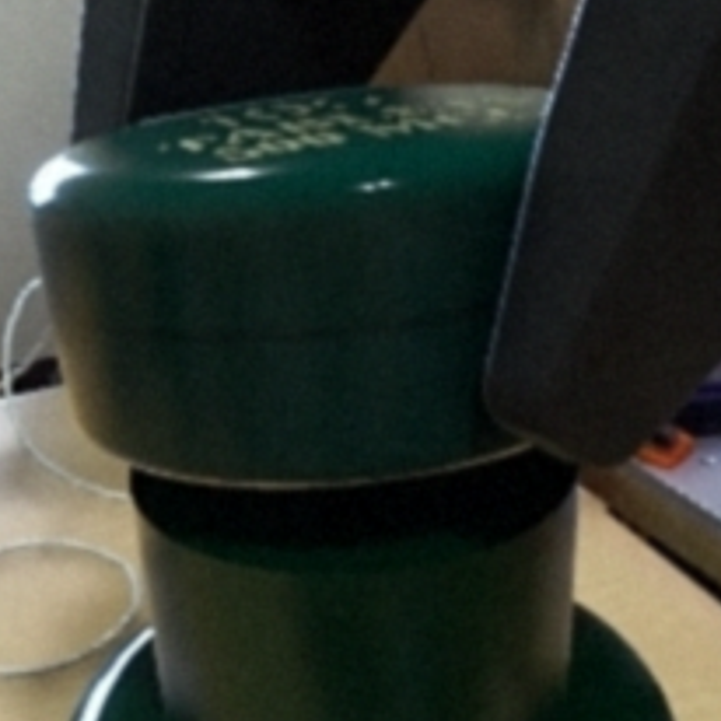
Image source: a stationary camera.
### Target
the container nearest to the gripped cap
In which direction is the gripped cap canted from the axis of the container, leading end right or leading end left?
Right
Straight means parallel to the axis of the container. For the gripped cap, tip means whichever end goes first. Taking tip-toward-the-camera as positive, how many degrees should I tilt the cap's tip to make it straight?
-3 degrees
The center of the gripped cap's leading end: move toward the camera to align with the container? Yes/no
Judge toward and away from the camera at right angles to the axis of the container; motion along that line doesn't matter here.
Yes
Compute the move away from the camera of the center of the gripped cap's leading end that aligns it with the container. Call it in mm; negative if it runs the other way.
-4.8
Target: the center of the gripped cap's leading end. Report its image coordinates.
(349, 371)
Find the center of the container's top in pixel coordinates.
(353, 454)
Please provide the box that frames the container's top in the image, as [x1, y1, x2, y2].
[127, 368, 579, 574]
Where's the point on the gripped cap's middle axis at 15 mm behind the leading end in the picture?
(327, 162)
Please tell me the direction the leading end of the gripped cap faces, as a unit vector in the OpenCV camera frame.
[0.12, 0.90, 0.43]
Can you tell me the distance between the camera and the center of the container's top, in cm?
8.1 cm
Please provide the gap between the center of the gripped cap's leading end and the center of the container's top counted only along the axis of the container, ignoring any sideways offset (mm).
4.2 mm
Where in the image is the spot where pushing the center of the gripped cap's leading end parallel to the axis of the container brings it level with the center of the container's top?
(352, 424)
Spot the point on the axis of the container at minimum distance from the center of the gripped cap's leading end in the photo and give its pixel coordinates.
(350, 398)
